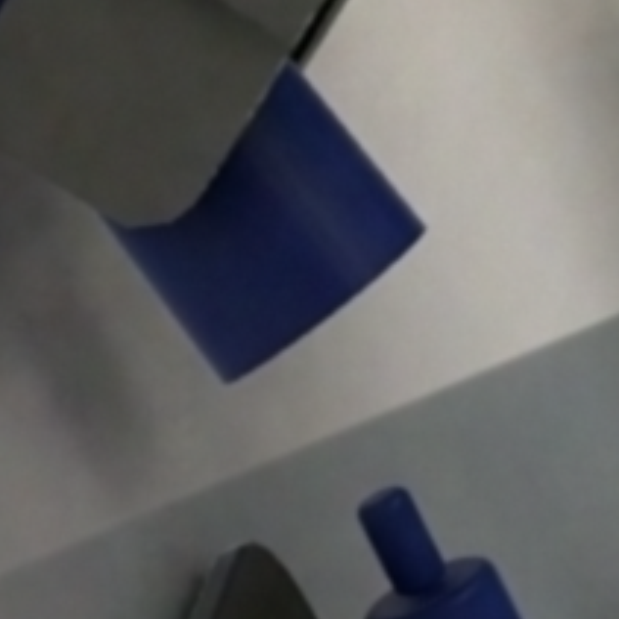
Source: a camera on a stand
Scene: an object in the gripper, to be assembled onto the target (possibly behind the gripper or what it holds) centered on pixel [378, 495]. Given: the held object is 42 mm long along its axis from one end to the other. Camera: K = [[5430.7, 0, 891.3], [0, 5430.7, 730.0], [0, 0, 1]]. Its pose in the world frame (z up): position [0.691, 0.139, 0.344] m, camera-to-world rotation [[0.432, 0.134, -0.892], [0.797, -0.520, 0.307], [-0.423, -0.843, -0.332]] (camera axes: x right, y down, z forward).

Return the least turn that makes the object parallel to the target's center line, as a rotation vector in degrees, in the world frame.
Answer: [-8, 10, 0]

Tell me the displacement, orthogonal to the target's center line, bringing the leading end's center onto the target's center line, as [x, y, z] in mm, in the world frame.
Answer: [-3.8, -2.1, 0.0]

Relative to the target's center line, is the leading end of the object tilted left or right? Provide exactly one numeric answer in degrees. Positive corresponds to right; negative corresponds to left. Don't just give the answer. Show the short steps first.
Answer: Leading end at (324, 305)
10 mm back along its center line: (240, 197)
If it were straight, that would be at (261, 186)
The difference has a component of 24.2 px left
At about 13.71 px/mm, that's 24.2 / 13.71 = 1.8 mm
Its tail end leans asin(1.8 / 10) = 10° that way, so its leading end points right
=> 10

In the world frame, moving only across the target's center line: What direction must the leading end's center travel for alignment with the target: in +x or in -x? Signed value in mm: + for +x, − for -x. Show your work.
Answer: Move right ≈ -3.1 mm, along [0.27, 0.96, 0.00]
Move away from the camera ≈ 3.1 mm, along [-0.96, 0.27, 0.00]
x: -3.1 × 0.27 + 3.1 × -0.96 = -3.8 mm
=> -3.8

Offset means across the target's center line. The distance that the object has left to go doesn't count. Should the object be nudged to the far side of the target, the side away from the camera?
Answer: Yes

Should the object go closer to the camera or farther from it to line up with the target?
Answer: Farther

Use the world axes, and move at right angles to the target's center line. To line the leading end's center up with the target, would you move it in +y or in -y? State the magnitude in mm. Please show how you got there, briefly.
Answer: Move right ≈ -3.1 mm, along [0.27, 0.96, 0.00]
Move away from the camera ≈ 3.1 mm, along [-0.96, 0.27, 0.00]
y: -3.1 × 0.96 + 3.1 × 0.27 = -2.1 mm
=> 2.1 mm -y

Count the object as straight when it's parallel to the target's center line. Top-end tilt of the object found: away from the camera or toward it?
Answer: The top end is tilted 7° away from the camera.

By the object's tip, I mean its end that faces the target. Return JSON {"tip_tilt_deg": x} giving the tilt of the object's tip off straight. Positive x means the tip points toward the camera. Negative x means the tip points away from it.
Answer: {"tip_tilt_deg": 7}

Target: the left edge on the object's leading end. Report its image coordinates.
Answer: (222, 384)

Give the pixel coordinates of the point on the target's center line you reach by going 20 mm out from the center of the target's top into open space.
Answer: (255, 263)

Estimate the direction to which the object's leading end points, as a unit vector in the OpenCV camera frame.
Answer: [0.59, 0.77, 0.21]

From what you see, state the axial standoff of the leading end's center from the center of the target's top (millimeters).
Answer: 15.4

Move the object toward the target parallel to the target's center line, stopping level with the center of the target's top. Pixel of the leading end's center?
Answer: (419, 485)

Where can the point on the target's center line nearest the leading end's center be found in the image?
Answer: (283, 316)
